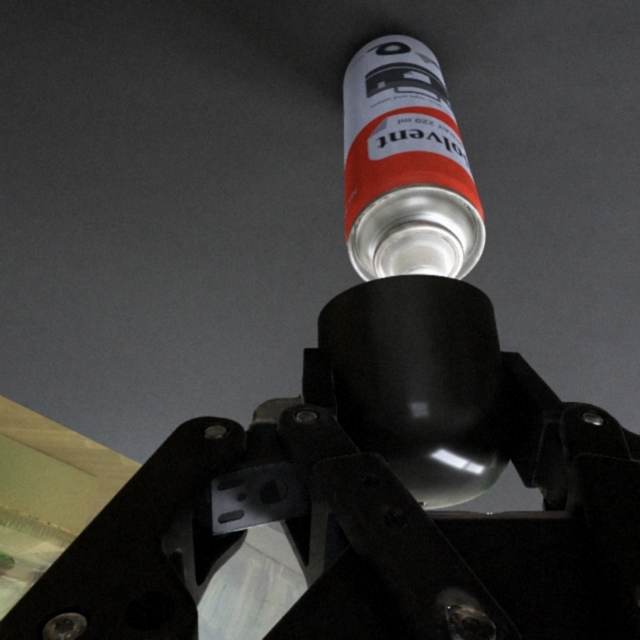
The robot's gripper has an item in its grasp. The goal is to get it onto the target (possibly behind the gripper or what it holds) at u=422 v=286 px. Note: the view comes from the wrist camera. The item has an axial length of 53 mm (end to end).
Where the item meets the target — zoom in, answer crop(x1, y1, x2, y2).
crop(200, 140, 580, 520)
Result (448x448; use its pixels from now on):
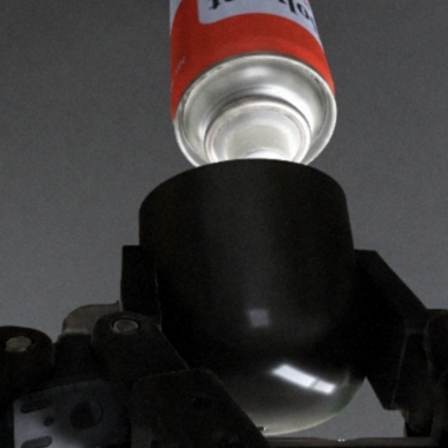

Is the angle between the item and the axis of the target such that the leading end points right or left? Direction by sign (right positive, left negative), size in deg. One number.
1

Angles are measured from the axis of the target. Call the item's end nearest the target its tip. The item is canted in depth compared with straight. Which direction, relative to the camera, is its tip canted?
Toward the camera

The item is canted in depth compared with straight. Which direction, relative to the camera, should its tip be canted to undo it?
Away from the camera

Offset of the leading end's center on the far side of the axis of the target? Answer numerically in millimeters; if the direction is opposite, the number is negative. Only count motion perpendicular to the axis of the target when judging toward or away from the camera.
-10.9

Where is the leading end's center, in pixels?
(240, 214)

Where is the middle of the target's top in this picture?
(261, 173)

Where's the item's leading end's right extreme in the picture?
(346, 203)

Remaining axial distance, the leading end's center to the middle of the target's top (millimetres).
26.2 mm

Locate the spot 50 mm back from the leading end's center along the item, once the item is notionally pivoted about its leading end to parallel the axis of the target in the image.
(260, 390)
